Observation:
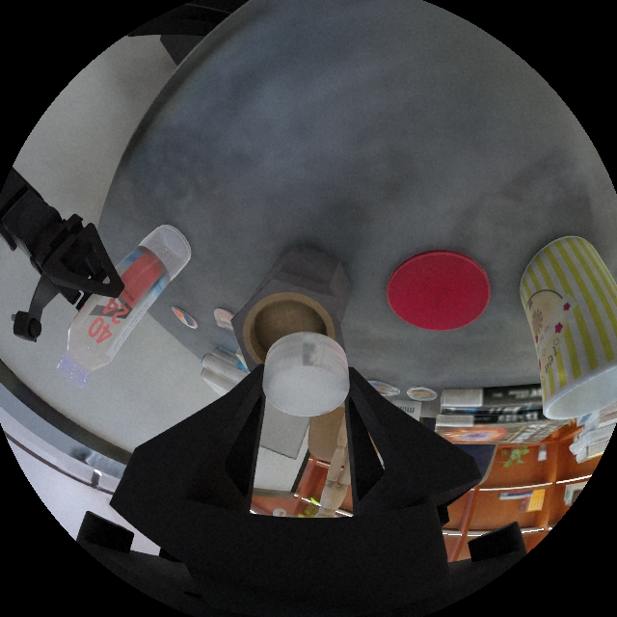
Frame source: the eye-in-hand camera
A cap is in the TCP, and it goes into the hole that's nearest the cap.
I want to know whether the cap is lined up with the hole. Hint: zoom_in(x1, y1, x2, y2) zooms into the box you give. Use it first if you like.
zoom_in(220, 250, 410, 440)
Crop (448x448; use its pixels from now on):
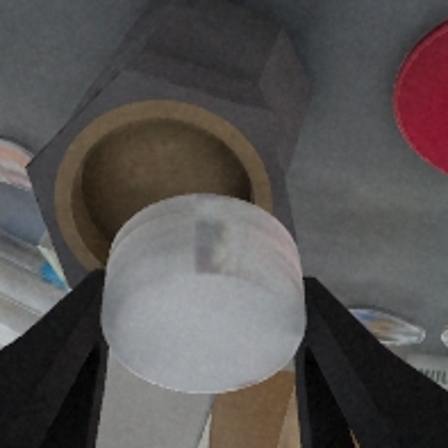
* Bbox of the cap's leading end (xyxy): [110, 190, 298, 333]
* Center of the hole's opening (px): (161, 208)
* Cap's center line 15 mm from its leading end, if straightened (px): (203, 308)
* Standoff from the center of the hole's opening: 18 mm
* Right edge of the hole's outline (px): (254, 218)
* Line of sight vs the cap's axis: 41 degrees
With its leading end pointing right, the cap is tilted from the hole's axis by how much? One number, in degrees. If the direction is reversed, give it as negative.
-1
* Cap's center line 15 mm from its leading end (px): (203, 319)
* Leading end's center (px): (204, 270)
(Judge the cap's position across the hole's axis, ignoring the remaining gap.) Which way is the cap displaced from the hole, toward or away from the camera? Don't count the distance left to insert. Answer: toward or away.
away
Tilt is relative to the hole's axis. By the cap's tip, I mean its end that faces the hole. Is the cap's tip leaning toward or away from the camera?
It's leaning toward the camera.
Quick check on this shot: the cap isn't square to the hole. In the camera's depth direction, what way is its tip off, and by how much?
Toward the camera, 11°
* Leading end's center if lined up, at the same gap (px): (154, 242)
